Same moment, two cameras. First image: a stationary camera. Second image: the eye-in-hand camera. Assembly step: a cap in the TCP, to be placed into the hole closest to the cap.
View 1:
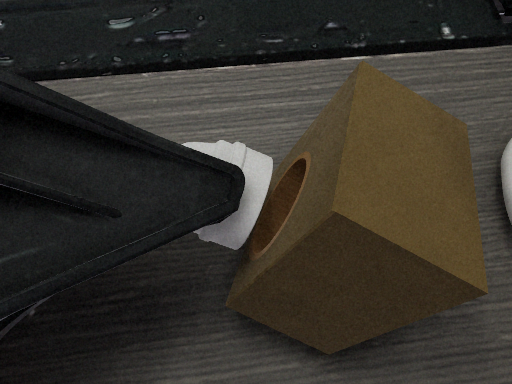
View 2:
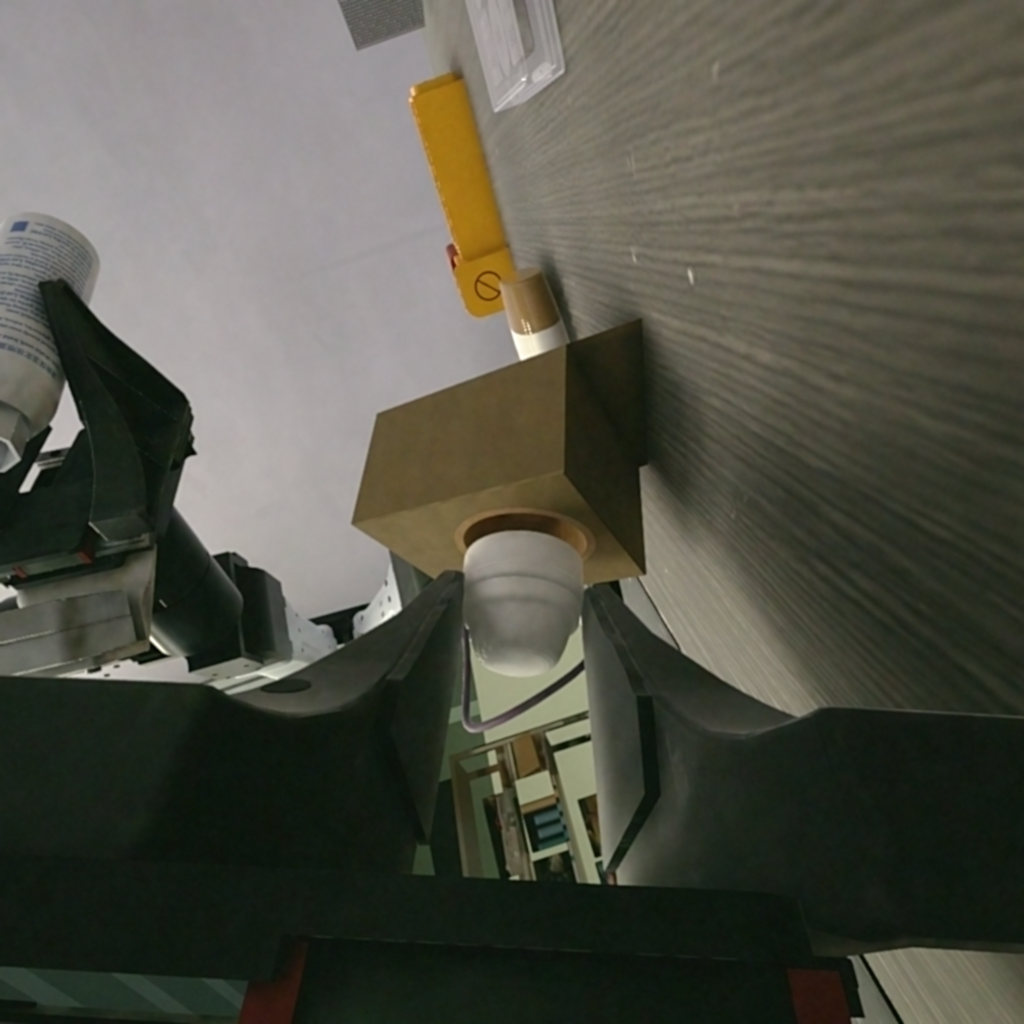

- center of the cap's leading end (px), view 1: (252,203)
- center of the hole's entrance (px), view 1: (277,205)
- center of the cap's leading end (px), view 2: (523,564)
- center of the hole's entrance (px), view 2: (524,544)
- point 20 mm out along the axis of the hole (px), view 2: (521,607)
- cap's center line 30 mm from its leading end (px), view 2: (517,664)
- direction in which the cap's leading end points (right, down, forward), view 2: [0.07, -0.79, 0.60]
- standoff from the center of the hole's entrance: 8.3 mm
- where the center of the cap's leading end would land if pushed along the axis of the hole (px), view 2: (524,538)
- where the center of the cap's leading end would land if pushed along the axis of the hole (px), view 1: (273,214)
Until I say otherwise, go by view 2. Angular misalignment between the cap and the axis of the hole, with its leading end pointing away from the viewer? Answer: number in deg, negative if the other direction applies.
7
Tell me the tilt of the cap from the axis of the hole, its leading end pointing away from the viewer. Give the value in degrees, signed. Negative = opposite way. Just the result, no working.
7
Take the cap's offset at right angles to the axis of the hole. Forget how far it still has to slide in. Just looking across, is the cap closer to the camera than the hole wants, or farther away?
closer
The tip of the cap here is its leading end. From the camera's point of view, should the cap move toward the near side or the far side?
Toward the far side.
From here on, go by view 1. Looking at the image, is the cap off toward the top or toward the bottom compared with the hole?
It's off toward the bottom of the image.
